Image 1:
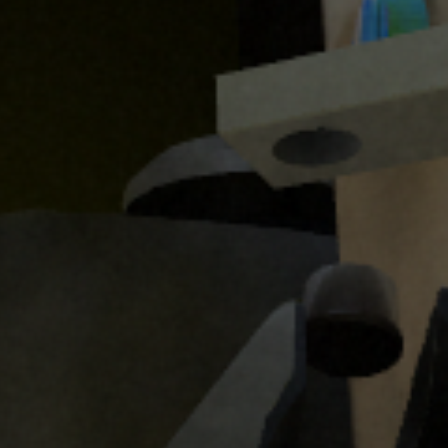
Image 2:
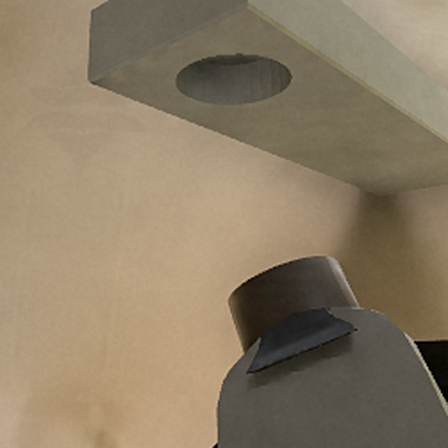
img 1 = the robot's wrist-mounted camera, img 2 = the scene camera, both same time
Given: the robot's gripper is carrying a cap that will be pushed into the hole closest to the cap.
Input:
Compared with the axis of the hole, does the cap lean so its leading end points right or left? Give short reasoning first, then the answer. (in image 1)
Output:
Leading end at (351, 291)
10 mm back along its center line: (349, 344)
If it were straight, that would be at (356, 354)
The difference has a component of 6.9 px left
At about 6.51 px/mm, that's 6.9 / 6.51 = 1.1 mm
Its tail end leans asin(1.1 / 10) = 6° that way, so its leading end points right
Answer: Right
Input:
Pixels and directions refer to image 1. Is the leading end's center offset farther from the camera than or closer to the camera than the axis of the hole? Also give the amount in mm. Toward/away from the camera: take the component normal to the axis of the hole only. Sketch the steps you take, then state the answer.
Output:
Image 1: leading end at (351, 291), hole at (316, 148)
Image 2: leading end at (282, 284), hole at (233, 81)
Let g be the gap along the axis, d the offset away from image 1's camera, and s the offset to the right in image 1
s ≈ 3.7 mm
In image 1 it looks 23.3 mm out along the axis: 0.91 g + 0.41 d = 23.3
In image 2 it looks 5.5 mm across the axis (right is positive): -0.92 d + 0.39 s = 5.5
Solving: g = 27.6 mm, d = -4.4 mm
Answer: Closer, 4.4 mm
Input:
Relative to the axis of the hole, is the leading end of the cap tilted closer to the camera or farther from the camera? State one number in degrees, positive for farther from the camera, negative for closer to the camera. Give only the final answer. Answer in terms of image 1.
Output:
22
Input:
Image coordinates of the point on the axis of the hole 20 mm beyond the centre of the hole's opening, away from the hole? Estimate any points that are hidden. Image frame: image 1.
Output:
(325, 256)
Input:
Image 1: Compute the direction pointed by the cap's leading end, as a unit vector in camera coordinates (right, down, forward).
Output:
[0.07, -0.70, 0.71]
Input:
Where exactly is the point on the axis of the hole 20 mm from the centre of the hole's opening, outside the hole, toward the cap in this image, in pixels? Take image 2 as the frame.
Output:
(237, 224)
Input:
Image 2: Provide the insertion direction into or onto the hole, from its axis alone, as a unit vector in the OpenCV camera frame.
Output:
[-0.01, -0.96, 0.27]
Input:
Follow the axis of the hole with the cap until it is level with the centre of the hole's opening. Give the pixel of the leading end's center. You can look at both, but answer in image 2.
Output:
(272, 85)
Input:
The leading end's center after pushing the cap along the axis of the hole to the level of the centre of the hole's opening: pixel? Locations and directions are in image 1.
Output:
(337, 136)
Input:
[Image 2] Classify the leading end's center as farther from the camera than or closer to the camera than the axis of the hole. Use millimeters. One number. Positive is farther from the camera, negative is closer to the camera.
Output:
1.9
